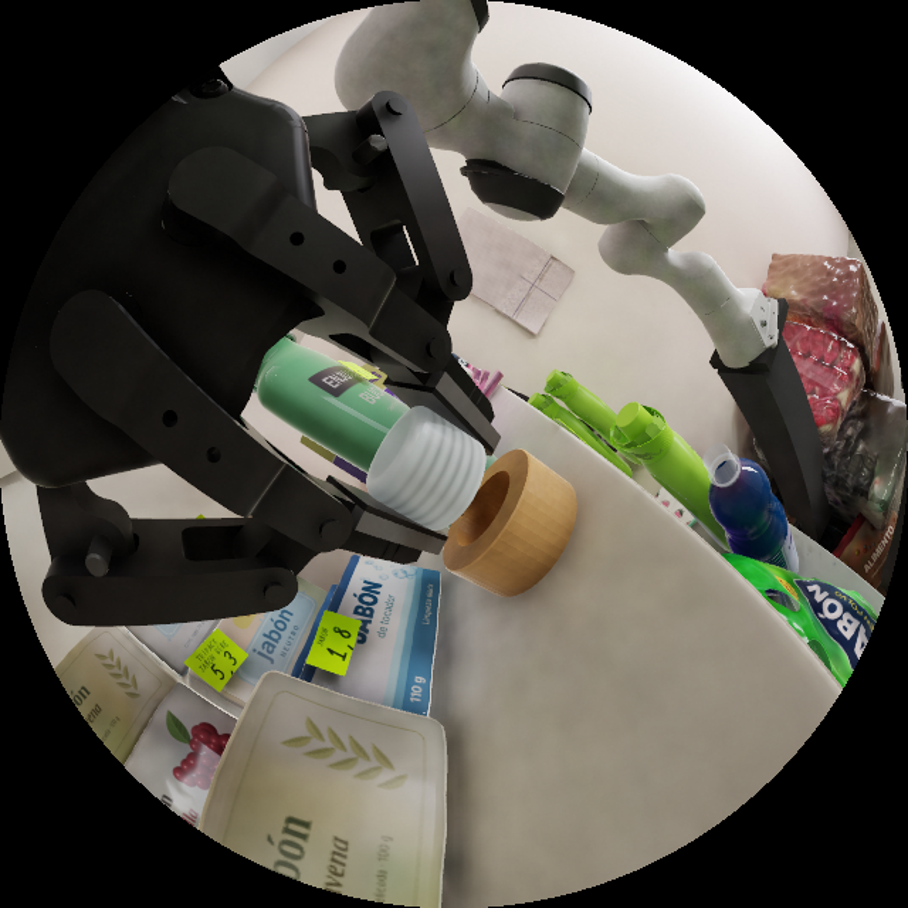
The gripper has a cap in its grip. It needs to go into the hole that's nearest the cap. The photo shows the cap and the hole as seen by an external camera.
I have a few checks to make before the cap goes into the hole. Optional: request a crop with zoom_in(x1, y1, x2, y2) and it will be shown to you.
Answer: zoom_in(370, 370, 610, 610)
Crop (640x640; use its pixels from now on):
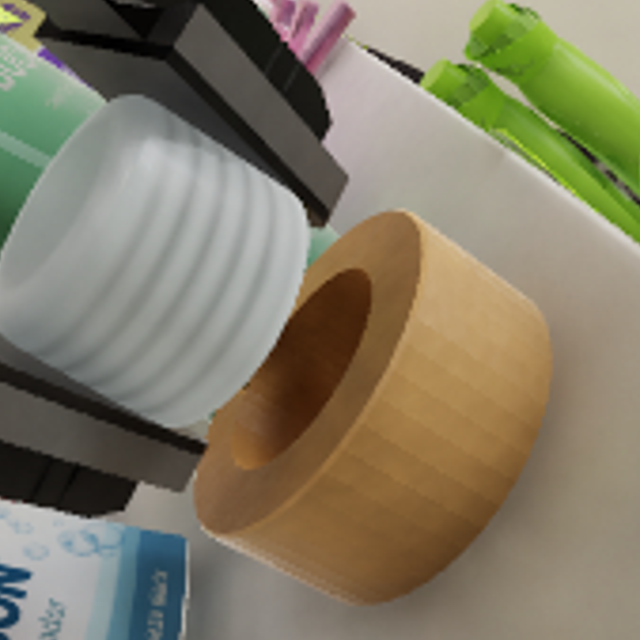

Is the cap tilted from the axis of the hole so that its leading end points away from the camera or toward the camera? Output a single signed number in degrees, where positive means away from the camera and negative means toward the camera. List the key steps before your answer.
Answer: If it were straight, the cap would be seen about 77° from end-on
It's seen about 63° from end-on
Its rear end leans 77 - 63 = 14° toward the camera, so its leading end points away from the camera
=> 14

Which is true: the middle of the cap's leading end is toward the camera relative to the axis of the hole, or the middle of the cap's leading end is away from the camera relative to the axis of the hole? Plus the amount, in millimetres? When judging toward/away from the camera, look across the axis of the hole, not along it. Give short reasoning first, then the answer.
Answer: Leading end at [218, 304], hole at [298, 366]
Gap along the axis ≈ 17.0 mm
Pushed straight in, it lands at [335, 379]
Its miss has a component of 38.5 px toward the camera
Scale that way ≈ 2.8 px/mm
Offset = 38.5 / 2.8 = 13.8 mm
=> 13.8 mm toward

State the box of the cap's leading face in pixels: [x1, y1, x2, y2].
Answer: [139, 190, 310, 428]

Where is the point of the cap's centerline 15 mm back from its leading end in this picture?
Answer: [109, 240]

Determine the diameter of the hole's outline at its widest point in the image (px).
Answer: 233

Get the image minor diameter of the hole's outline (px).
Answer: 79

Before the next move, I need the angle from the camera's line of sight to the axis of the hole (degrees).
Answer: 70

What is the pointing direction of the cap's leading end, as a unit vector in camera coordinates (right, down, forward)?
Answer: [0.77, 0.50, 0.41]

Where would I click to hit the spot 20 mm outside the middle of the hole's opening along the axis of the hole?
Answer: [174, 287]

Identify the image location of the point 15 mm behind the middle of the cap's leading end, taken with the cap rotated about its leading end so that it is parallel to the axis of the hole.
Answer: [106, 232]

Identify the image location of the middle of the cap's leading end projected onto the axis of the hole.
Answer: [193, 299]
